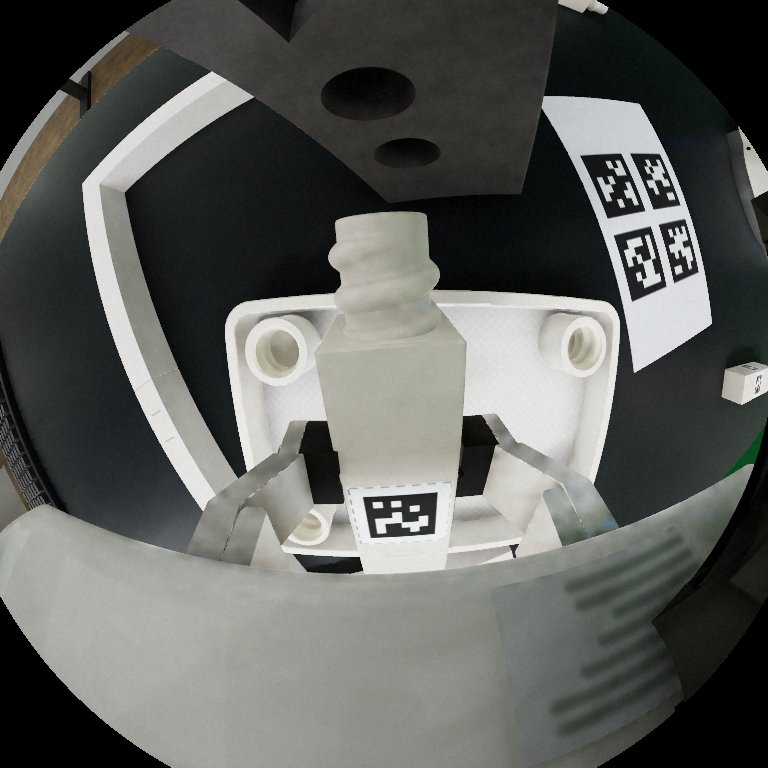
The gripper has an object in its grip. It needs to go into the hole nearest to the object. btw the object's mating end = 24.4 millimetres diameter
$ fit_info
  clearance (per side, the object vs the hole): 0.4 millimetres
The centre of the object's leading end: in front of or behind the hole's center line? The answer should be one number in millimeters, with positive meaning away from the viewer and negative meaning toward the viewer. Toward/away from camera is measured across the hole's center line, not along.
-5.1
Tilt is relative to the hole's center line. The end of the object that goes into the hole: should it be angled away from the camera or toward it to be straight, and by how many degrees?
Away from the camera, 13°
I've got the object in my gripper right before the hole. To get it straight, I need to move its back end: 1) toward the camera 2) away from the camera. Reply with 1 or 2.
1
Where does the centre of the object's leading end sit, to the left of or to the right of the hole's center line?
Right
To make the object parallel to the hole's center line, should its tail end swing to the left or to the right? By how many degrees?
Left, 1°
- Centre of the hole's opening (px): [368, 96]
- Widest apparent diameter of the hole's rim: 95 px
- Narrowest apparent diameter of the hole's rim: 53 px
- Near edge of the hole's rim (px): [366, 67]
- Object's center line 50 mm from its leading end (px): [395, 413]
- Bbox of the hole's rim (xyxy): [320, 67, 415, 120]
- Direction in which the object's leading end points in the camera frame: [-0.07, -0.89, -0.45]
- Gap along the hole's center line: 39.7 mm
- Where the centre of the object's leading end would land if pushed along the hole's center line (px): [372, 84]
